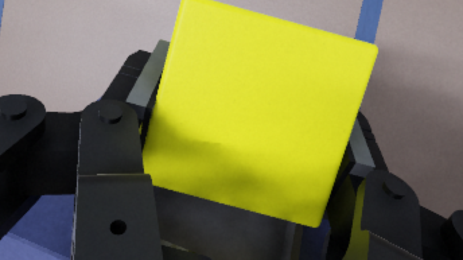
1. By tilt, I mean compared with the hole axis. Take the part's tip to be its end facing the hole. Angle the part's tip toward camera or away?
away

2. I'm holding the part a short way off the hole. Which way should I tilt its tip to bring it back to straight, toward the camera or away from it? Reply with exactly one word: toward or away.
away

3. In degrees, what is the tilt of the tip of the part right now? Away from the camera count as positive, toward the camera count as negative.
-22°

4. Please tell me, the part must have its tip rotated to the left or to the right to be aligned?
To the right.

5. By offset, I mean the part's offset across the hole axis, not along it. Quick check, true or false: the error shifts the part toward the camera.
True

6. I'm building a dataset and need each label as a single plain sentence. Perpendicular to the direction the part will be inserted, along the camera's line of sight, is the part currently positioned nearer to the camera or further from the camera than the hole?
It is positioned nearer to the camera.

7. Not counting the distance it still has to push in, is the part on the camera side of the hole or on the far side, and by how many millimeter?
On the camera side, 5.4 mm.

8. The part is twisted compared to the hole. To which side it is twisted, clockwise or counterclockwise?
Counterclockwise

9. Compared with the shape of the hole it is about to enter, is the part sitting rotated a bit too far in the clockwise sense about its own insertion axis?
No
